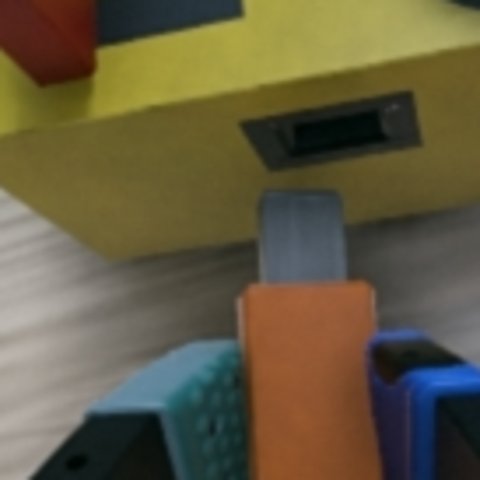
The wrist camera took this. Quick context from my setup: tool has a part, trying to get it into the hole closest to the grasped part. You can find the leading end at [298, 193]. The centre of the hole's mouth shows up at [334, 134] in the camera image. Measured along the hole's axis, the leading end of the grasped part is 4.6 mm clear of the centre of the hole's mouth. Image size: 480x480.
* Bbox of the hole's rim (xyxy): [277, 110, 388, 156]
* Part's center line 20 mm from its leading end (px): [306, 325]
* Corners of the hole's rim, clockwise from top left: [277, 129], [381, 110], [388, 139], [291, 156]
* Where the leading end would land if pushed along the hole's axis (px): [296, 165]
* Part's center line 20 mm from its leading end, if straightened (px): [308, 320]

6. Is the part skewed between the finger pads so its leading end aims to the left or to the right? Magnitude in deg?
0°

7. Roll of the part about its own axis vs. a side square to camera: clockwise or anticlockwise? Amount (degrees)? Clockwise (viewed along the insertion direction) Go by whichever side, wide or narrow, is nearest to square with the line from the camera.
Clockwise, 10°

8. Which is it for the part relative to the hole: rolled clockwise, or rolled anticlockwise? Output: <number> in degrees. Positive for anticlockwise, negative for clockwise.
-23

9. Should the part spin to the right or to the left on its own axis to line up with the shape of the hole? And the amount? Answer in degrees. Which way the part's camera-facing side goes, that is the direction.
Left, 23°

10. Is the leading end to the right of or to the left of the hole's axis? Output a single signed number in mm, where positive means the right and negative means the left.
-6

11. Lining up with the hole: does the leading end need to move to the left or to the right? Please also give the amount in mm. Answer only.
Right, 6 mm

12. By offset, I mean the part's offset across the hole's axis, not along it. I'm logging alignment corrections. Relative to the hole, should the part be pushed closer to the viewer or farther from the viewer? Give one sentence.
It should be pushed closer to the viewer.

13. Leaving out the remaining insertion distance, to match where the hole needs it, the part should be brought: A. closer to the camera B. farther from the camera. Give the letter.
A

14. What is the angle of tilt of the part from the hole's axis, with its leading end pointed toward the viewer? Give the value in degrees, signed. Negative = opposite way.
13

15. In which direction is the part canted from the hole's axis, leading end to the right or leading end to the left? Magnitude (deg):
Right, 1°
